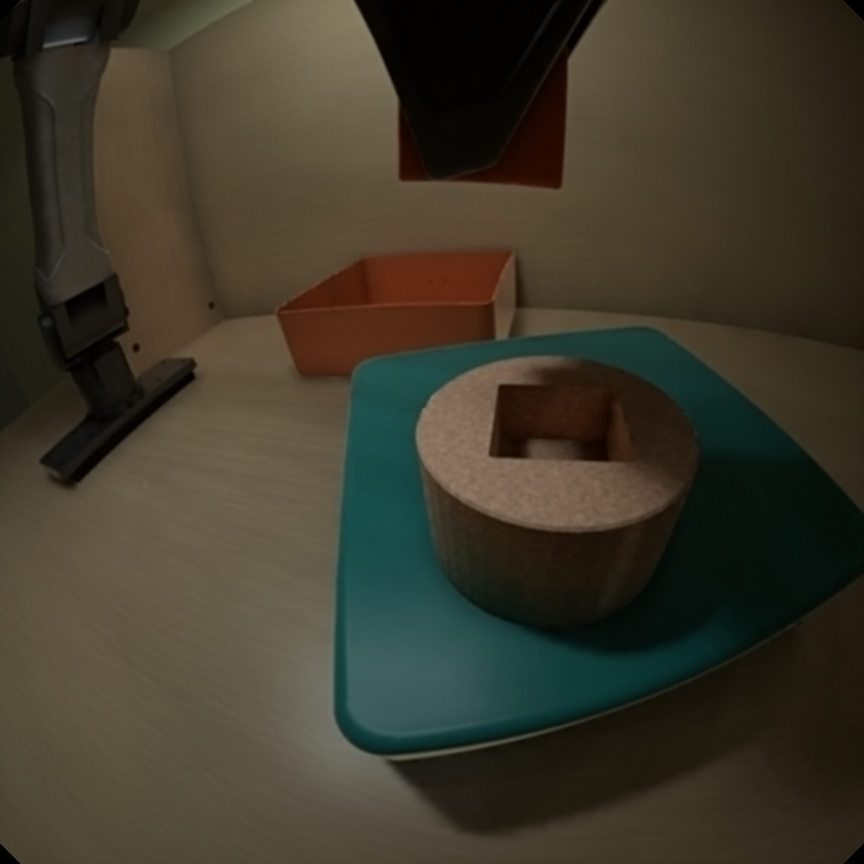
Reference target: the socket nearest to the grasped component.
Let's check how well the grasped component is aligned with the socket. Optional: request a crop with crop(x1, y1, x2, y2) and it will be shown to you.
crop(250, 110, 680, 540)
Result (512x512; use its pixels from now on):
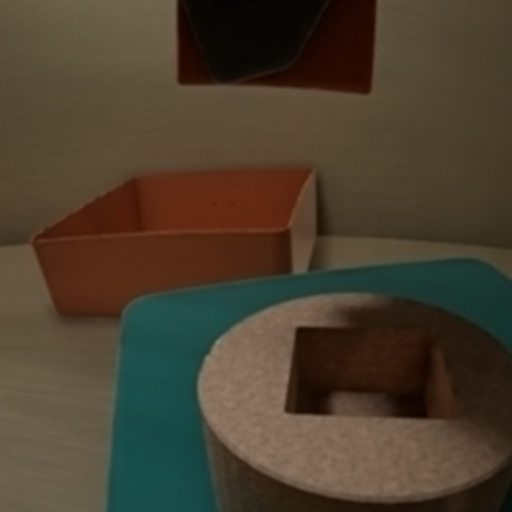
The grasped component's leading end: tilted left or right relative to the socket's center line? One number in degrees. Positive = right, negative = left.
-6.5
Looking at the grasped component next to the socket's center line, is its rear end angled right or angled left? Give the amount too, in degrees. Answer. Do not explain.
6.5 degrees right
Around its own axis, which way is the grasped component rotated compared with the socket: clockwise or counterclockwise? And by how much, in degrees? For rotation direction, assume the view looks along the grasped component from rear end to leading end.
9.5 degrees counterclockwise
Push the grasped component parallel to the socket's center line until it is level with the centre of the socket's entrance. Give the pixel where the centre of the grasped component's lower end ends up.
(285, 329)
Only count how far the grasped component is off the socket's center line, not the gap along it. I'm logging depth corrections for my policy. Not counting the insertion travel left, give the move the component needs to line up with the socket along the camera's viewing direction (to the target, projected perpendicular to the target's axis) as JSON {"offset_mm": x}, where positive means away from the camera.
{"offset_mm": -13.7}
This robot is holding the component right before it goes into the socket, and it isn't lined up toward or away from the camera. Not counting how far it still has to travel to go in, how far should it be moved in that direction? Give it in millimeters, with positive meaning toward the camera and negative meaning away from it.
+13.7 mm
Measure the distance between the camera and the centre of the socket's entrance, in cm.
9.5 cm
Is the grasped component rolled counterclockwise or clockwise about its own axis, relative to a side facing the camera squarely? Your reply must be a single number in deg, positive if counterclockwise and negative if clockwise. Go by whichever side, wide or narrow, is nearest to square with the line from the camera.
+3.5
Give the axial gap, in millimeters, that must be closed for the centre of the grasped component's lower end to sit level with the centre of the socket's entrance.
50.9 mm
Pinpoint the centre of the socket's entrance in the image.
(369, 366)
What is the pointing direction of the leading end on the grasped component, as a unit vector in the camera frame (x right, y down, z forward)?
[-0.01, 0.81, 0.59]
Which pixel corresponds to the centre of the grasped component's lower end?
(269, 85)
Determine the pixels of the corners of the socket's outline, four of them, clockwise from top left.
(296, 326), (433, 330), (460, 420), (283, 413)
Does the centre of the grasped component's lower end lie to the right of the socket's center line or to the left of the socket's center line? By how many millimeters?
17.4 mm left
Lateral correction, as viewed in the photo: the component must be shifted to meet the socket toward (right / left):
Right
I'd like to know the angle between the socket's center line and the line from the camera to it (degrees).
56.1
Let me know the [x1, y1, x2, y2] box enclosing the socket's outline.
[283, 326, 460, 420]
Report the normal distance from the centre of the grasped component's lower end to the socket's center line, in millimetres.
22.1
